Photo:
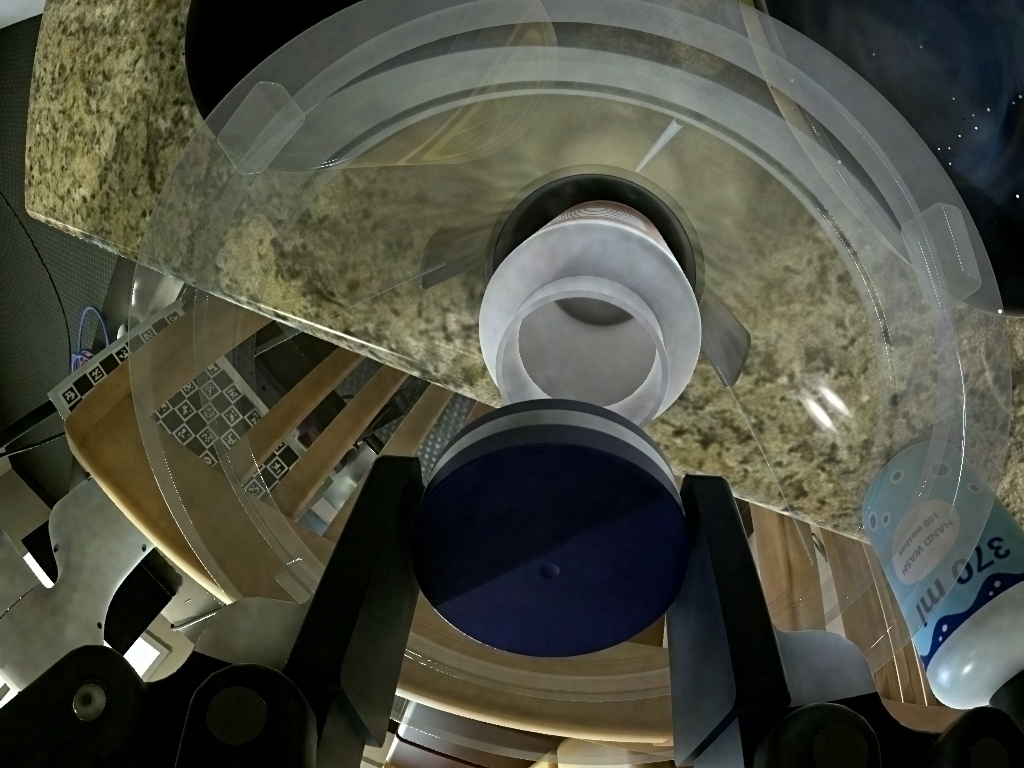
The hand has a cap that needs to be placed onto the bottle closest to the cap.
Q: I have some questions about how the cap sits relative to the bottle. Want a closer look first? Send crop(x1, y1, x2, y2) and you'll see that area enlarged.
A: crop(290, 130, 830, 670)
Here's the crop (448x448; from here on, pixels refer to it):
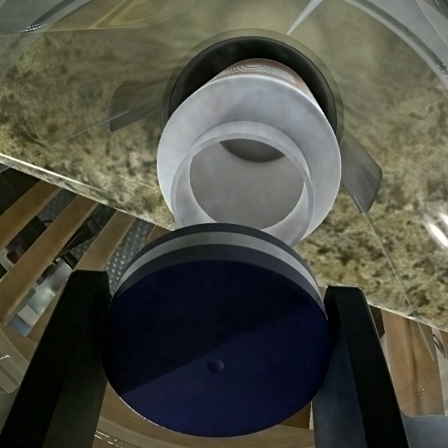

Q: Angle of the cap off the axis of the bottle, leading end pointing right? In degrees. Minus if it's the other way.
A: -6

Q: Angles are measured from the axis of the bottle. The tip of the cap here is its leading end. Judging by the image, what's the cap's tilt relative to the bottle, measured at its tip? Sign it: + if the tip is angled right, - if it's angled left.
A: -6°

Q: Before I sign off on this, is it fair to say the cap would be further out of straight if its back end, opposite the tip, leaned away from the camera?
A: No

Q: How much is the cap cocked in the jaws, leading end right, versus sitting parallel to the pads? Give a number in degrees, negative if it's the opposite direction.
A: -1

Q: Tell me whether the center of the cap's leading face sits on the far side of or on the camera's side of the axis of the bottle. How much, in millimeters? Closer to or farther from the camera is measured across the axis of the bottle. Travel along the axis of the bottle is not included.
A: 14.8 mm to the far side

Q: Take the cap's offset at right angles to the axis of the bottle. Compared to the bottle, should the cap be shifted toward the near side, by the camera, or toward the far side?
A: Toward the near side, 14.8 mm.
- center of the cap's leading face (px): [217, 319]
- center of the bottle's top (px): [241, 204]
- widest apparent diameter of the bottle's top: 143 px
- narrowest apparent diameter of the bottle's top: 131 px
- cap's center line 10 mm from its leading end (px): [215, 353]
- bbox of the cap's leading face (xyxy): [113, 221, 321, 393]
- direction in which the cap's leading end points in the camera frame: [0.09, -0.33, 0.94]
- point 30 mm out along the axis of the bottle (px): [223, 284]
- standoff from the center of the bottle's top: 21.5 mm
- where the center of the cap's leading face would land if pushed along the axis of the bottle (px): [230, 260]
